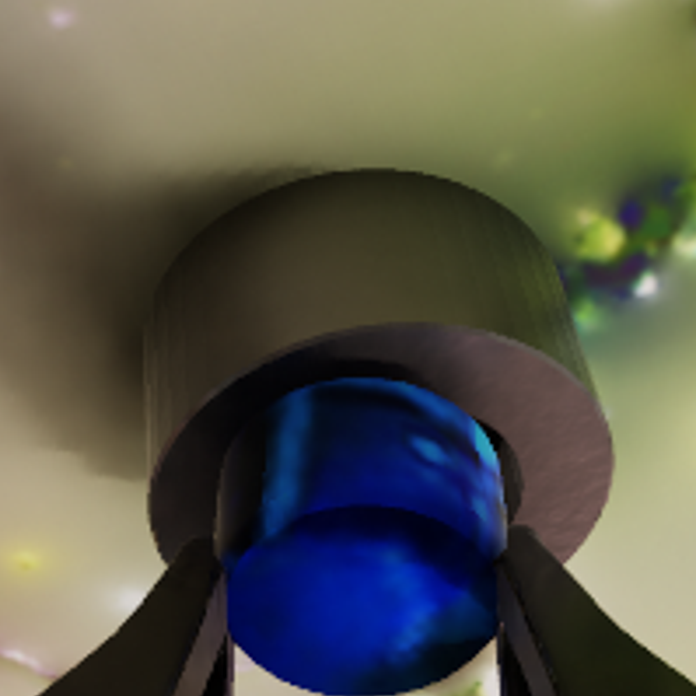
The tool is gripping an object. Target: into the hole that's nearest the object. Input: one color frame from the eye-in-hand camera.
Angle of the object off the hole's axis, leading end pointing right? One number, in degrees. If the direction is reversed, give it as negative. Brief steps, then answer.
Leading end at (360, 489)
20 mm back along its center line: (362, 598)
If it were straight, that would be at (380, 608)
The difference has a component of 15.3 px left
At about 8.19 px/mm, that's 15.3 / 8.19 = 1.9 mm
Its rear end leans asin(1.9 / 20) = 5° that way, so its leading end points right
Answer: +5
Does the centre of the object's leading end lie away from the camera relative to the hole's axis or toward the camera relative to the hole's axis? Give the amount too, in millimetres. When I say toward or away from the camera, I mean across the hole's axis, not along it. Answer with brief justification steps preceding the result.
Leading end at (360, 489), hole at (384, 503)
Gap along the axis ≈ 5.7 mm
Pushed straight in, it lands at (355, 459)
Its miss has a component of 49.2 px toward the camera
Scale that way ≈ 4.96 px/mm
Offset = 49.2 / 4.96 = 9.9 mm
Answer: toward, 9.9 mm
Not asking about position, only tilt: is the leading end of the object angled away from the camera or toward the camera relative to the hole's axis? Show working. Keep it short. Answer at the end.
If it were straight, the object would be seen about 48° from end-on
It's seen about 41° from end-on
Its rear end leans 48 - 41 = 7° toward the camera, so its leading end points away from the camera
Answer: away
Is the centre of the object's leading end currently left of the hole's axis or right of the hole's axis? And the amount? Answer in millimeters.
left, 2.9 mm
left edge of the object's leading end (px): (222, 504)
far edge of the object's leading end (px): (376, 588)
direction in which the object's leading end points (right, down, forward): [-0.02, -0.64, 0.77]
